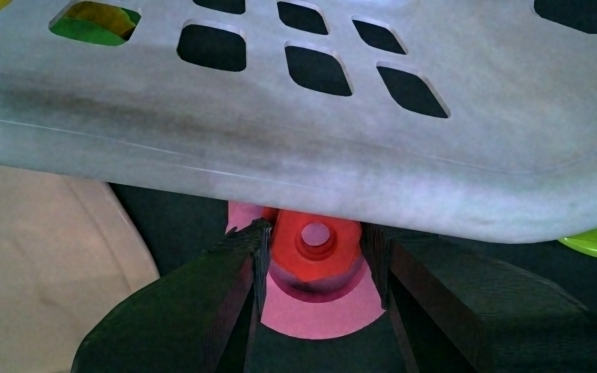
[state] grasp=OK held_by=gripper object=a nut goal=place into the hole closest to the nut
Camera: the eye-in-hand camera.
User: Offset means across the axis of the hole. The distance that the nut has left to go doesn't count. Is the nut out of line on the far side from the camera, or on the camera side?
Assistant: On the camera side, 13 mm.

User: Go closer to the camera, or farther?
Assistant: Farther.

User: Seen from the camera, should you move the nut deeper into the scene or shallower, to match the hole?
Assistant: Deeper
